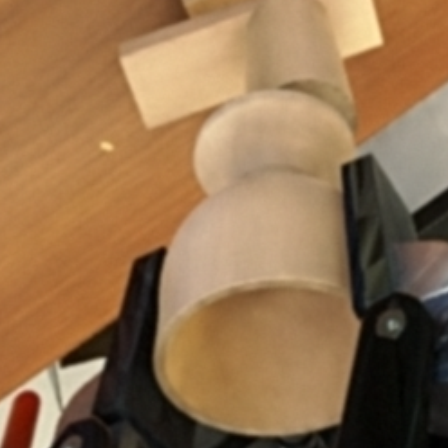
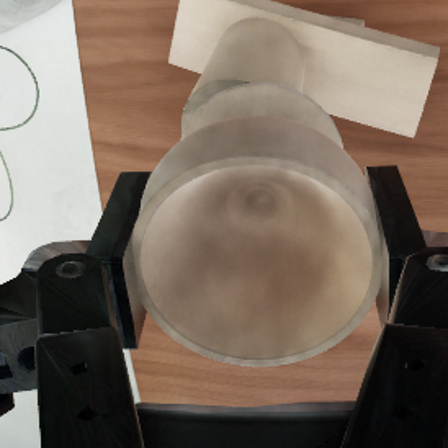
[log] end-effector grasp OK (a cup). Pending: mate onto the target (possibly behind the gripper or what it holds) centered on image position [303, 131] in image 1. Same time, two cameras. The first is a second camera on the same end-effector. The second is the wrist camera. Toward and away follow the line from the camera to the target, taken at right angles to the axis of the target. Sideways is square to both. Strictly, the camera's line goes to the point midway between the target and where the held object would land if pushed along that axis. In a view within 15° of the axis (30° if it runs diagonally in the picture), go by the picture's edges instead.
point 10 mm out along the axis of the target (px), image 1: (312, 151)
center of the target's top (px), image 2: (236, 134)
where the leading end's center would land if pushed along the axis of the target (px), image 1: (270, 139)
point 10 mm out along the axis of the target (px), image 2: (223, 149)

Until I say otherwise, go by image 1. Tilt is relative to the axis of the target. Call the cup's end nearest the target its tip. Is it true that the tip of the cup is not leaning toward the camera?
No

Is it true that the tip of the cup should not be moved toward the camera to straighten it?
Yes
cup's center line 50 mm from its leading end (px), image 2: (256, 250)
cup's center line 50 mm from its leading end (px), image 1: (278, 327)
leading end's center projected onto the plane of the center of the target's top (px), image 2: (267, 148)
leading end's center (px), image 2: (261, 157)
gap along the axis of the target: 6 mm

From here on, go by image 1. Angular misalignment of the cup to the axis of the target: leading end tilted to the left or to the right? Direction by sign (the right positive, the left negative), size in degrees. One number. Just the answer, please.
14
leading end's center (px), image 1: (275, 150)

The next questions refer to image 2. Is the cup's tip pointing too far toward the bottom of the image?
Yes

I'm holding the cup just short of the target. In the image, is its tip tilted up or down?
Down
